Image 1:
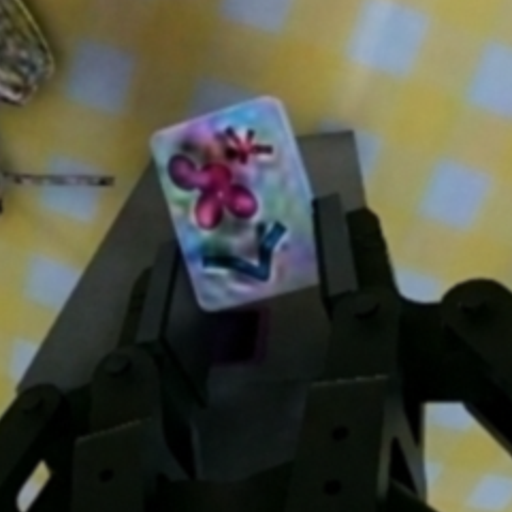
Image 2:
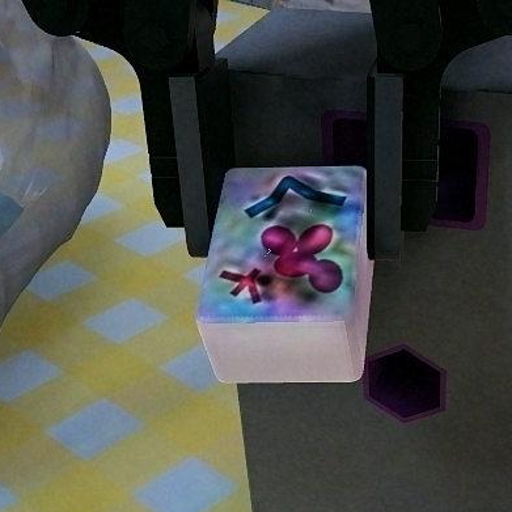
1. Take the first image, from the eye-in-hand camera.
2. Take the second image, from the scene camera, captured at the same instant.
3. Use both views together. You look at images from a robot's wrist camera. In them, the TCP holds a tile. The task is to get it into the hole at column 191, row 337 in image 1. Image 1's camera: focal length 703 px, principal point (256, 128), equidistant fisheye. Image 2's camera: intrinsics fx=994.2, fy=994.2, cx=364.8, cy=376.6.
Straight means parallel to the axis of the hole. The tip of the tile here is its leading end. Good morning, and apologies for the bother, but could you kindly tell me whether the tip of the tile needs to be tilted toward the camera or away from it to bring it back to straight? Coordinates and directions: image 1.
Away
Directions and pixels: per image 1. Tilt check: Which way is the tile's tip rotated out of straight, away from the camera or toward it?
The tip is rotated 20° toward the camera.
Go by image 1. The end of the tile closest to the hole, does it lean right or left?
It leans right.
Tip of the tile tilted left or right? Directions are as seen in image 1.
Right
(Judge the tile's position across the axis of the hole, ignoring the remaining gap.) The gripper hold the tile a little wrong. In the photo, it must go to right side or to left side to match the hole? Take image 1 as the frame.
Left side
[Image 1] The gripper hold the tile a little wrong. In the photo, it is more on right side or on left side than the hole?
Right side
